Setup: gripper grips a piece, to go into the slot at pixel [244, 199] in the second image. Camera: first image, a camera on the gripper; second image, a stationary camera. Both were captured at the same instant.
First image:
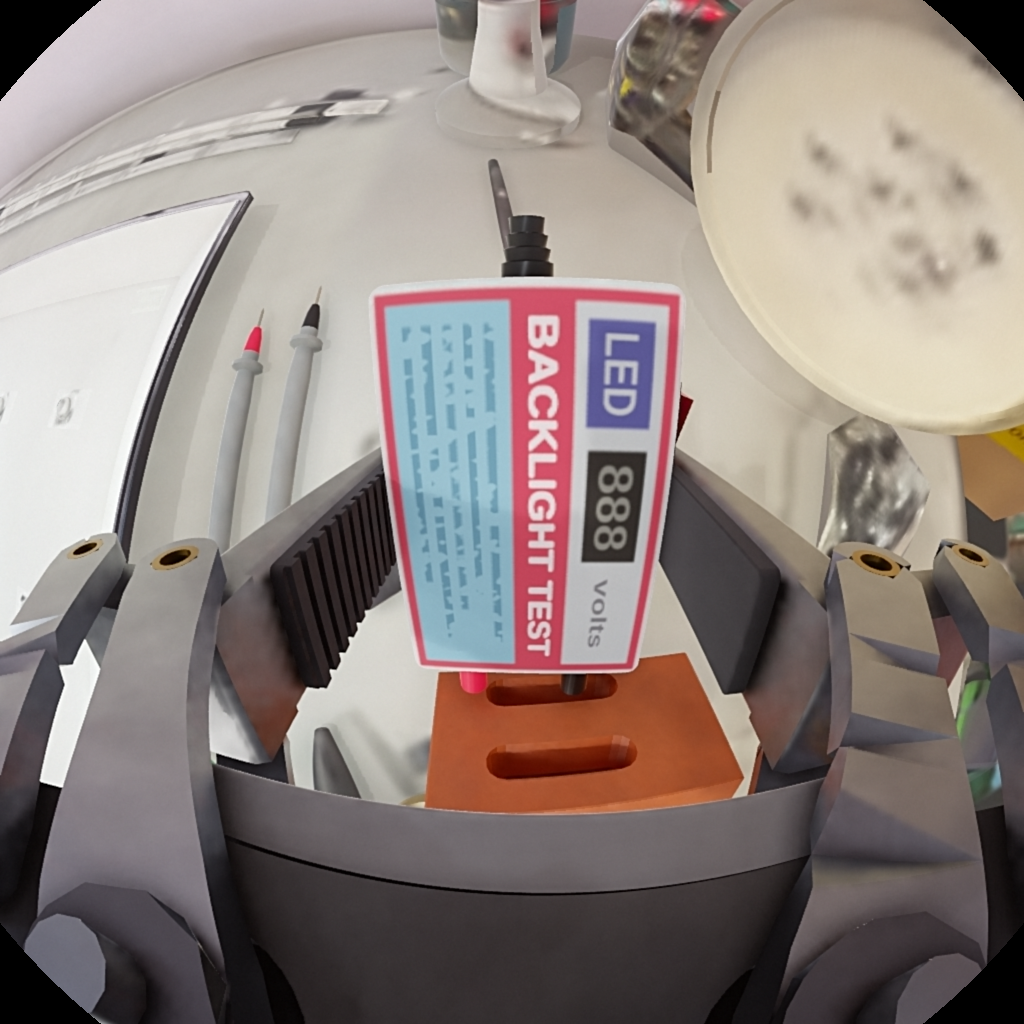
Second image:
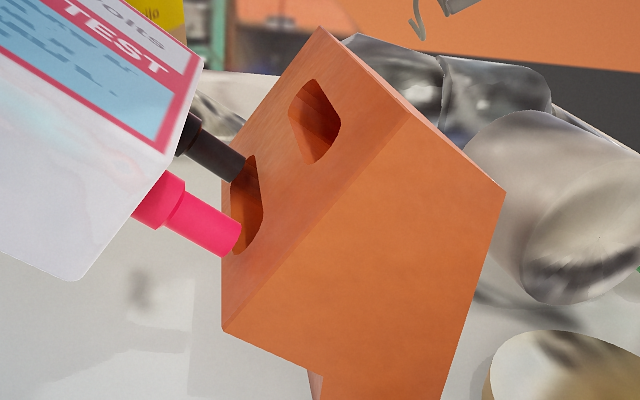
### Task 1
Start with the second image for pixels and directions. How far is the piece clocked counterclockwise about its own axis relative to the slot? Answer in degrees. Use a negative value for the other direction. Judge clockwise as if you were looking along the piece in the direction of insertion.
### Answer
-5

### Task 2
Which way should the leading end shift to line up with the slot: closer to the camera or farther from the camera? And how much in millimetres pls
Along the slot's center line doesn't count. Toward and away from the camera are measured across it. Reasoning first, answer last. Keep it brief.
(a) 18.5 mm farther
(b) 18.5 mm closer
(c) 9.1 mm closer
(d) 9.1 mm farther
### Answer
The second image: leading end at (233, 201), slot at (244, 199)
The first image: leading end at (523, 685), slot at (552, 689)
Let g be the gap along the axis, d the offset away from the second image's camera, and s the offset downward in the second image
s ≈ 1.7 mm
In the second image it looks 1.9 mm out along the axis: 0.95 g + 0.3 d = 1.9
In the first image it looks -8.7 mm across the axis (right is positive): 0.86 d - 0.51 s = -8.7
Solving: g = 4.9 mm, d = -9.1 mm
=> d

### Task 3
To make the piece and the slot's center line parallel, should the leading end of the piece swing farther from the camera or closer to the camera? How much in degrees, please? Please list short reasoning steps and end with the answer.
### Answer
Leading end at (233, 201)
50 mm back along its center line: (12, 64)
If it were straight, that would be at (8, 68)
The difference has a component of 0.7 px farther from the camera
At about 1.0 px/mm, that's 0.7 / 1.0 = 0.7 mm
Its back end leans asin(0.7 / 50) = 1° that way, so its leading end points closer to the camera
=> 1 degree farther
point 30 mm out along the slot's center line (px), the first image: (554, 615)
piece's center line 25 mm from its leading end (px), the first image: (523, 623)
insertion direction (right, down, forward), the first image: [0.04, 0.90, 0.43]
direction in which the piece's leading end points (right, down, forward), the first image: [0.01, 0.90, 0.44]
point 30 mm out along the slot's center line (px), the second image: (134, 133)
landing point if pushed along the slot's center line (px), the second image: (251, 211)
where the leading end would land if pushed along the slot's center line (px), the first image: (523, 695)
